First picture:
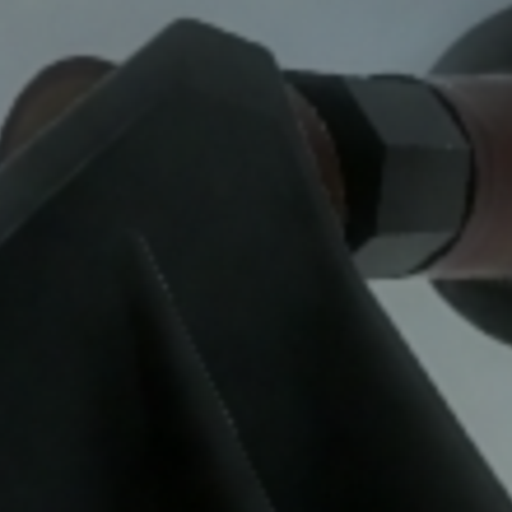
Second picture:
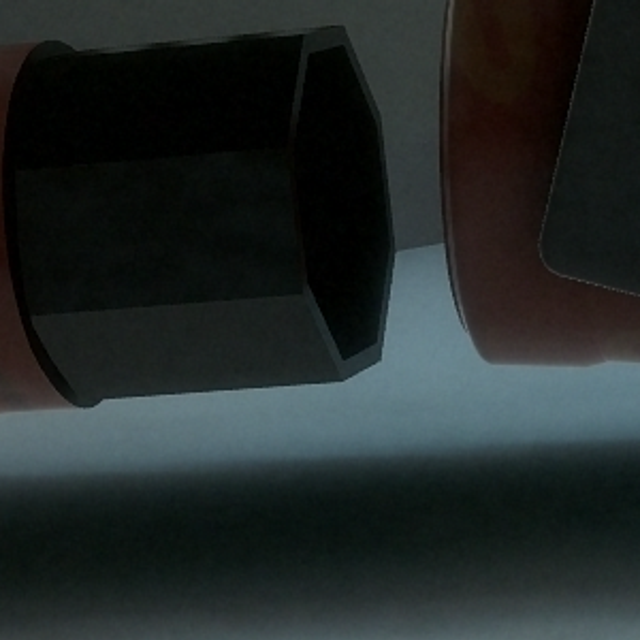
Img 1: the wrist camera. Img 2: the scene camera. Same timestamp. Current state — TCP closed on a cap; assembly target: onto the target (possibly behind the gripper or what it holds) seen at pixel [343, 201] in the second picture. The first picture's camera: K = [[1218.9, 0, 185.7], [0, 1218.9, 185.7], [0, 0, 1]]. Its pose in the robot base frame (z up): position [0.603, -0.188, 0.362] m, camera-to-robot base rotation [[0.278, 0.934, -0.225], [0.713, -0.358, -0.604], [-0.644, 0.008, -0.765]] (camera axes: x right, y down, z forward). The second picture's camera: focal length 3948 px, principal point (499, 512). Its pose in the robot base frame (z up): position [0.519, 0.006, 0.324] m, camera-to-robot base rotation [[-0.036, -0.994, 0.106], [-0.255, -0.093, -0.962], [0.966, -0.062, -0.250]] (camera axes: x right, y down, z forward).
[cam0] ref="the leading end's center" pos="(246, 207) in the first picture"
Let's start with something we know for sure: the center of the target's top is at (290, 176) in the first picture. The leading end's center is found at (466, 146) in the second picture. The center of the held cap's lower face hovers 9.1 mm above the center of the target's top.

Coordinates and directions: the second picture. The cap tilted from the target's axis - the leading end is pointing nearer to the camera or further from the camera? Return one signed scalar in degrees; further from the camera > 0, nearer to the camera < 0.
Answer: -6.6
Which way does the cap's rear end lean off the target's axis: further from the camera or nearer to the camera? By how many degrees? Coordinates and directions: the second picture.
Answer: 6.6° further
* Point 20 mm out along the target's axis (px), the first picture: (181, 176)
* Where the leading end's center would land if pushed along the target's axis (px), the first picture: (292, 206)
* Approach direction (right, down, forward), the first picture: [0.64, -0.01, 0.76]
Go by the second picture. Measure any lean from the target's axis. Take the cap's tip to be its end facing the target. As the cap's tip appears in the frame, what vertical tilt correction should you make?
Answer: Tip tilted down
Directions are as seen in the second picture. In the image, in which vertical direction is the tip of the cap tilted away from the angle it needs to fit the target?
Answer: Up
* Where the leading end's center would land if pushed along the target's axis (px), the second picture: (346, 157)
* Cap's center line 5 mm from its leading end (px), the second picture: (534, 145)
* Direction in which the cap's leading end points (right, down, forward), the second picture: [-0.99, 0.00, 0.13]
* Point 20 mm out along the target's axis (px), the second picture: (610, 178)
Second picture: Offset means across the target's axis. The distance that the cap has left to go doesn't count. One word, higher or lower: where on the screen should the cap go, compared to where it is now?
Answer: lower
